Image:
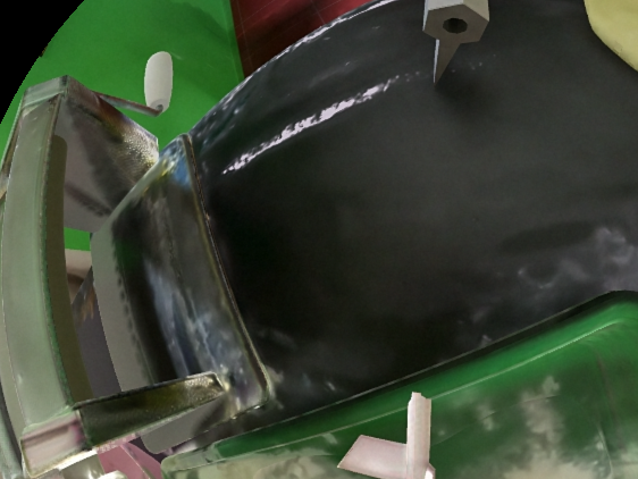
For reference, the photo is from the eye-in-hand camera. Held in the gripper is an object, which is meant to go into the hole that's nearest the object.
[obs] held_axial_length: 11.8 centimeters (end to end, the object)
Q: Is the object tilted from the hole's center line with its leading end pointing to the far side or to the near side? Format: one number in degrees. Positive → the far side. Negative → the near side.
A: 1
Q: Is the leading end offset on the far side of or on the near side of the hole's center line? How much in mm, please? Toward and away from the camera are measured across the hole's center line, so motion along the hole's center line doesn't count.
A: 0 mm
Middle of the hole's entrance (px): (455, 25)
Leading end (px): (419, 389)
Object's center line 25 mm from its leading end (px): (416, 466)
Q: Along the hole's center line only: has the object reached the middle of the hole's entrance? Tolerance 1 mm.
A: No
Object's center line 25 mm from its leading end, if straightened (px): (415, 465)
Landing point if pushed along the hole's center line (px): (437, 25)
